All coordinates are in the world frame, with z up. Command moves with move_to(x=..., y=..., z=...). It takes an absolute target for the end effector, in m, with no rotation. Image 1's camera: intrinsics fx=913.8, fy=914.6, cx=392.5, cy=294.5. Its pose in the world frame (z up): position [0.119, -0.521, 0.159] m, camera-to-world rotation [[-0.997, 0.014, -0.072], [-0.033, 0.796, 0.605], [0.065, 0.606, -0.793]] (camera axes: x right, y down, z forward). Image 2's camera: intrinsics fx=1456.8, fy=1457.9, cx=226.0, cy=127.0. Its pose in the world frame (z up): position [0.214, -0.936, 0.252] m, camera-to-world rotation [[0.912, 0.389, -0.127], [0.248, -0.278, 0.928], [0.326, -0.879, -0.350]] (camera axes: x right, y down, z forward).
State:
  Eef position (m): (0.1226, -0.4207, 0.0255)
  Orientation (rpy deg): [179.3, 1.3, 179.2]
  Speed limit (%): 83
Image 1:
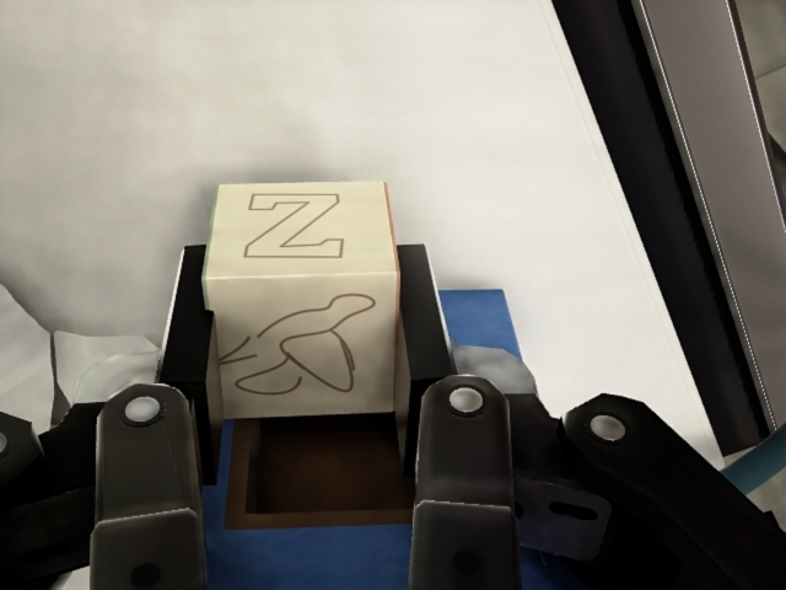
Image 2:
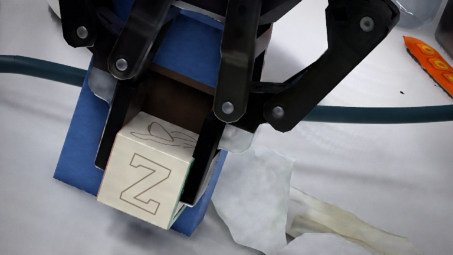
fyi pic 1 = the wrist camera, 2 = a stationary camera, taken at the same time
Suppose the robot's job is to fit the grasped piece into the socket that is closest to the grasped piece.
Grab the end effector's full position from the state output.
(0.1226, -0.4207, 0.0255)

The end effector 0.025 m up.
move_to(x=0.1226, y=-0.4207, z=0.0505)
